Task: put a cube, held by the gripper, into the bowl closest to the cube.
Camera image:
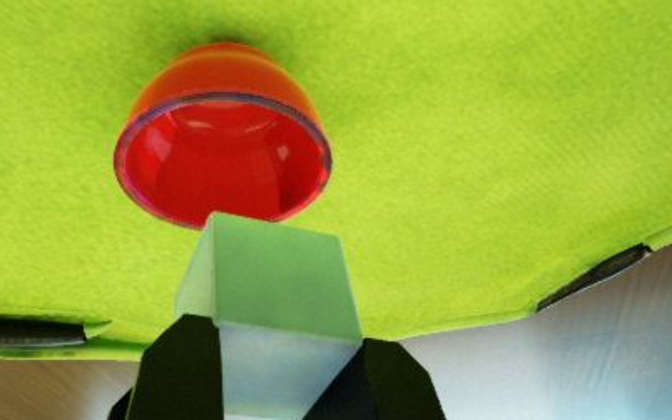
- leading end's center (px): (255, 265)
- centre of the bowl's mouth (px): (224, 171)
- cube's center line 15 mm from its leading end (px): (261, 333)
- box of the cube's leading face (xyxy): [172, 207, 341, 313]
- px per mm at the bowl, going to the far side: 2.9
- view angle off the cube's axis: 49°
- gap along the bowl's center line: 28 mm
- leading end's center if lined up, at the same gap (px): (222, 287)
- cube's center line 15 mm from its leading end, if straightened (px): (256, 342)
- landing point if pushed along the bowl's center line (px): (252, 148)

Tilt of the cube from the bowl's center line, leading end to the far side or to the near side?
far side

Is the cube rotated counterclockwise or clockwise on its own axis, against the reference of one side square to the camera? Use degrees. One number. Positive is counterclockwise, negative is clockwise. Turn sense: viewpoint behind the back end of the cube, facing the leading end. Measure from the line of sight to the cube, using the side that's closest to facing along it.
-24

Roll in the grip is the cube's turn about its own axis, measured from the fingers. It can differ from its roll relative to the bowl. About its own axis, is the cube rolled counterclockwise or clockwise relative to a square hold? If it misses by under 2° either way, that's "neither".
neither

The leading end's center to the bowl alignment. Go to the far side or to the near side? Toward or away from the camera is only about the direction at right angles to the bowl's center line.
far side
